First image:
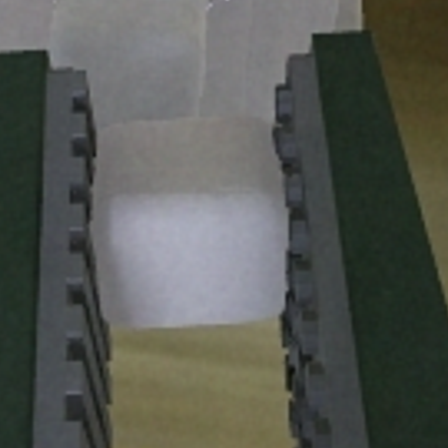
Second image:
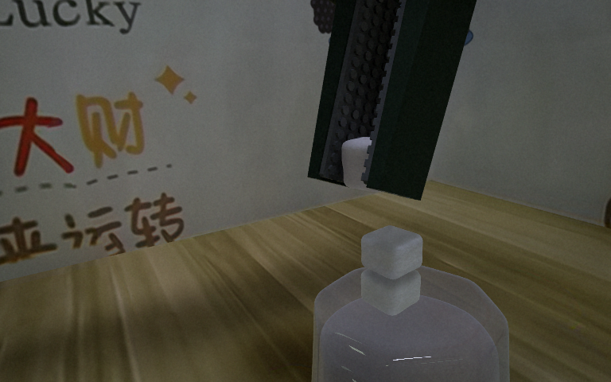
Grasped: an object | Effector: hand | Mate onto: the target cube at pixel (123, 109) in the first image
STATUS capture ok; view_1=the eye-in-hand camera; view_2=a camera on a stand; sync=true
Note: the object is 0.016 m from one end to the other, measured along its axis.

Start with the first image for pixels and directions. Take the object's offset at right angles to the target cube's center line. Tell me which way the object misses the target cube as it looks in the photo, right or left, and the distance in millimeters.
Right, 6.5 millimeters

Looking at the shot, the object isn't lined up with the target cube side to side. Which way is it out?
Right

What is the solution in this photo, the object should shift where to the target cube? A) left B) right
A

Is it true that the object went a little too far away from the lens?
No

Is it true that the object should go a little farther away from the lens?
Yes

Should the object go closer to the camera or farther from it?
Farther

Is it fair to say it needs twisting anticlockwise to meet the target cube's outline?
No
